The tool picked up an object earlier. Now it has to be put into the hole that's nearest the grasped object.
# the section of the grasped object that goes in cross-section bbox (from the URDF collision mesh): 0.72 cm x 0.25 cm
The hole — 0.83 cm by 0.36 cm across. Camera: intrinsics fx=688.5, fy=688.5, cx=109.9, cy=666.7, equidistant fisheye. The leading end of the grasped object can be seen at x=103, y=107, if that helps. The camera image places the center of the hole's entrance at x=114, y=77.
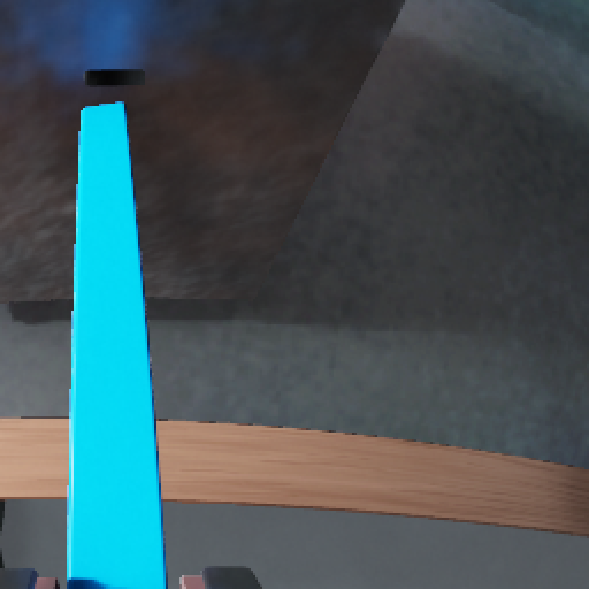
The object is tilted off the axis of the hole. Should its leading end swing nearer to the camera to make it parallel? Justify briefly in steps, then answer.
If it were straight, the object would be seen about 49° from end-on
It's seen about 47° from end-on
Its rear end leans 49 - 47 = 2° nearer to the camera, so its leading end points further from the camera
So: Yes
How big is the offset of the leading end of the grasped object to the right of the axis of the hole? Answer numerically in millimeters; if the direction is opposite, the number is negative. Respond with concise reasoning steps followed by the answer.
Leading end at x=103, y=107, hole at x=114, y=77
Gap along the axis ≈ 3.4 mm
Pushed straight in, it lands at x=103, y=90
Its miss has a component of 11.9 px to the left
Scale that way ≈ 7.37 px/mm
Offset = 11.9 / 7.37 = 1.6 mm
So: -1.6
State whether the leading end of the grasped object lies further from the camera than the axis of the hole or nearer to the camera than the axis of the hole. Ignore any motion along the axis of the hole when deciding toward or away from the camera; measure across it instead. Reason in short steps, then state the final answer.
Leading end at x=103, y=107, hole at x=114, y=77
Gap along the axis ≈ 3.4 mm
Pushed straight in, it lands at x=103, y=90
Its miss has a component of 12.7 px further from the camera
Scale that way ≈ 4.45 px/mm
Offset = 12.7 / 4.45 = 2.9 mm
So: Further
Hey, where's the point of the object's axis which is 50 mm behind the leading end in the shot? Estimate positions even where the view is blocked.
x=113, y=436
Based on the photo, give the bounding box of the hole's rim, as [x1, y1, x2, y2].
[83, 69, 146, 86]
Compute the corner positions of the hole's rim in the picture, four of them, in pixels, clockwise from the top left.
x=83, y=70, x=146, y=69, x=145, y=86, x=84, y=86
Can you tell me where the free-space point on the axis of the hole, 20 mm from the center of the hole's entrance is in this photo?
x=119, y=186
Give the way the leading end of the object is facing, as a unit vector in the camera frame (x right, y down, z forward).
[-0.02, -1.00, -0.06]
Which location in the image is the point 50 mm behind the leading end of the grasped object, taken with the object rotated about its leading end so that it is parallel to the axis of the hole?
x=112, y=440
